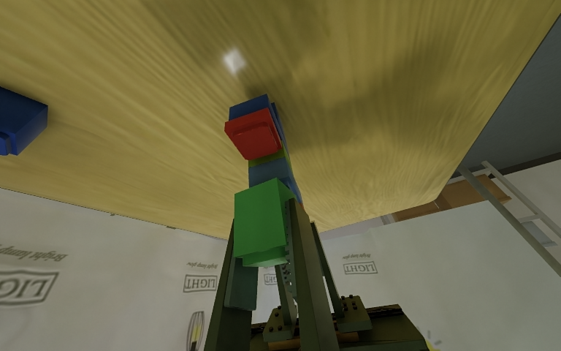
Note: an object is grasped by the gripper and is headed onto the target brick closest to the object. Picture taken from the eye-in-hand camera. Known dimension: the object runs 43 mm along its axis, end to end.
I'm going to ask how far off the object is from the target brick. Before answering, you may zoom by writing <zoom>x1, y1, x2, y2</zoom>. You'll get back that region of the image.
<zoom>160, 90, 380, 310</zoom>
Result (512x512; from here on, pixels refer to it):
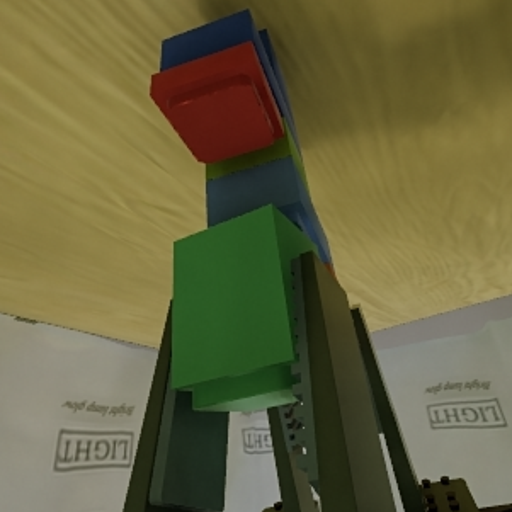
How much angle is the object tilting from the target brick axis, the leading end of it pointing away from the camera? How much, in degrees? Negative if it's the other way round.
-2
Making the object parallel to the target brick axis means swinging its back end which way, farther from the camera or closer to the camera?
closer
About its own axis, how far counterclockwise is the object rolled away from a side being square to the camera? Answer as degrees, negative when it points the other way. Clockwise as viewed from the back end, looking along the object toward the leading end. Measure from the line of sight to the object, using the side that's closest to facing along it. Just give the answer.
28
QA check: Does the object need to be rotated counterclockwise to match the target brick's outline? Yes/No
No
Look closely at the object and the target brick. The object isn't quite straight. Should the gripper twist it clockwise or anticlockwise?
clockwise
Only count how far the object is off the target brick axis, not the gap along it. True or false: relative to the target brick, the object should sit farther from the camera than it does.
False
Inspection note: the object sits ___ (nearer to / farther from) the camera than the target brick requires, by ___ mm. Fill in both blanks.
Farther from, 19.5 mm
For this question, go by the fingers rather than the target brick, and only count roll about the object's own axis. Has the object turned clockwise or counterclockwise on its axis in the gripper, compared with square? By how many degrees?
0 degrees
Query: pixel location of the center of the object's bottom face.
(249, 243)
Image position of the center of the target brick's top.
(223, 128)
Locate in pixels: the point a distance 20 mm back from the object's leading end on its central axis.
(256, 308)
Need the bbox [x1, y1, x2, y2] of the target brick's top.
[160, 81, 278, 167]
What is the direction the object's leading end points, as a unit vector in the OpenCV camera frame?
[-0.13, -0.83, 0.54]
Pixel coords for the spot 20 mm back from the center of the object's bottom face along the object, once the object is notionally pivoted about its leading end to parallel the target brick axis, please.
(255, 307)
